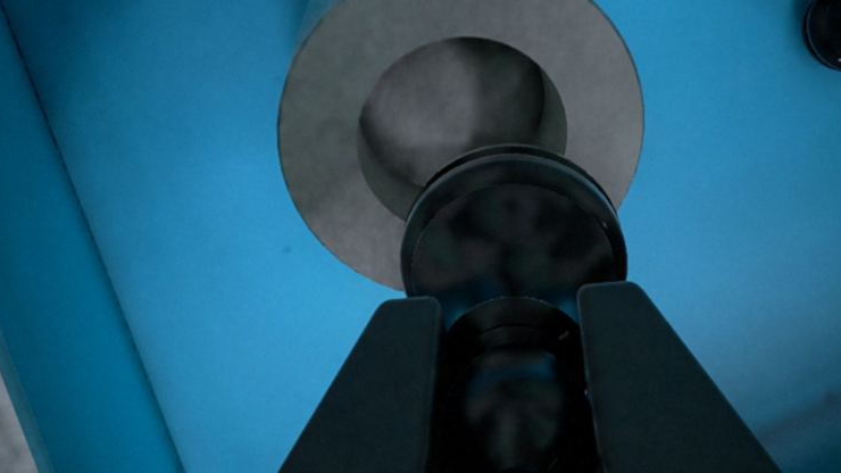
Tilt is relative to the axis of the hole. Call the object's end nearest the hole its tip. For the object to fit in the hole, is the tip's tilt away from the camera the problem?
Yes

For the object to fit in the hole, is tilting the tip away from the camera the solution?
No

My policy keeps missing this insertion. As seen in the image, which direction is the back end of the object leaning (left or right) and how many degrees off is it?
Left, 7 degrees

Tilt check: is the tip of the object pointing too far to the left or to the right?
right

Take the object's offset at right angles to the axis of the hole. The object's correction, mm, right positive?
-1.5 mm

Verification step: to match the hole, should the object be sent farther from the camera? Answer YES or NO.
NO

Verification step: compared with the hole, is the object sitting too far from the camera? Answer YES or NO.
YES

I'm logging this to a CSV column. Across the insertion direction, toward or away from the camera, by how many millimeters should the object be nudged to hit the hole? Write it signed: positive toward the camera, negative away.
6.7
